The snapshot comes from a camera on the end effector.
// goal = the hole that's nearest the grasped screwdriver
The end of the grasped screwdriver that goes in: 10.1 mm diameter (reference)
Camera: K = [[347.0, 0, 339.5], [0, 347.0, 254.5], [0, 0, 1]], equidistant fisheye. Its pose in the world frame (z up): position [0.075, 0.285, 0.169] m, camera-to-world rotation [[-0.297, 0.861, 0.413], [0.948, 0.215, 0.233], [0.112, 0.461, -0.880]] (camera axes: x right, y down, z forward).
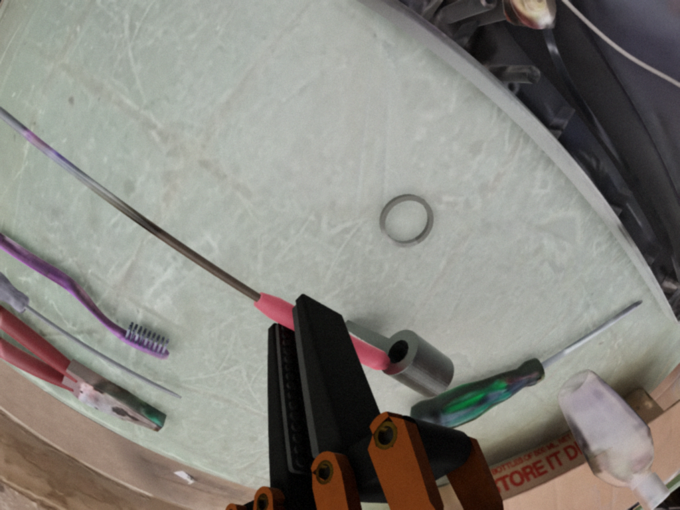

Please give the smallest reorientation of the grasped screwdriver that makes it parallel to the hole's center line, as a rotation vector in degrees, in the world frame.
[6, -3, -1]
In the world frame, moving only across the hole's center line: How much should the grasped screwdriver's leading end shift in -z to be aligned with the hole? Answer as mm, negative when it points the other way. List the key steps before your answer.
Move down in the image ≈ -8.2 mm, along [0.80, -0.39, 0.46]
Move away from the camera ≈ -2.3 mm, along [0.41, -0.20, -0.89]
z: -8.2 × 0.46 + -2.3 × -0.89 = -1.7 mm
Final answer: 1.7
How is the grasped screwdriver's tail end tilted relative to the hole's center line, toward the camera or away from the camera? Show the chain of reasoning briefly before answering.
If it were straight, the grasped screwdriver would be seen about 50° from end-on
It's seen about 46° from end-on
Its tail end leans 50 - 46 = 4° toward the camera, so its leading end points away from the camera
Final answer: toward
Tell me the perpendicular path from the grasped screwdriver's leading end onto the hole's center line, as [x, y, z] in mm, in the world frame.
[-7.5, 3.7, -1.6]
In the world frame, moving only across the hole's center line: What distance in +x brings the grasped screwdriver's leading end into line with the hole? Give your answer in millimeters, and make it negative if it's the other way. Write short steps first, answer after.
Move down in the image ≈ -8.2 mm, along [0.80, -0.39, 0.46]
Move away from the camera ≈ -2.3 mm, along [0.41, -0.20, -0.89]
x: -8.2 × 0.8 + -2.3 × 0.41 = -7.5 mm
Final answer: -7.5
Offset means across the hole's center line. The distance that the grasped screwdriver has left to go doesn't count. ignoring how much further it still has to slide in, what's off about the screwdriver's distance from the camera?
it's too far
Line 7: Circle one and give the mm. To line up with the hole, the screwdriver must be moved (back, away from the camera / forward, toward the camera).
Forward, toward the camera, 2.3 mm
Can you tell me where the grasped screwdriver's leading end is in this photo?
(384, 363)
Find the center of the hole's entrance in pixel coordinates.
(398, 351)
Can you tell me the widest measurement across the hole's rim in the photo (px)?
26 px
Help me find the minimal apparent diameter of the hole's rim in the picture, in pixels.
17 px
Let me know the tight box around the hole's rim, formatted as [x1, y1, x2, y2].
[388, 340, 408, 363]
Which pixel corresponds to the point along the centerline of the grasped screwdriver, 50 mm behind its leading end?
(305, 321)
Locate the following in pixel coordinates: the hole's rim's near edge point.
(405, 356)
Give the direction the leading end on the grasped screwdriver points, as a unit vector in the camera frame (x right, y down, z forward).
[0.71, 0.51, 0.48]
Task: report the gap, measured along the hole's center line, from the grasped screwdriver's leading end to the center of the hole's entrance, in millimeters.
1.0 mm
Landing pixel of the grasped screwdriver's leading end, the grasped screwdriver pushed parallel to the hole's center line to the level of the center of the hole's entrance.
(386, 364)
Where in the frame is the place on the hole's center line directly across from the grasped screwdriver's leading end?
(396, 350)
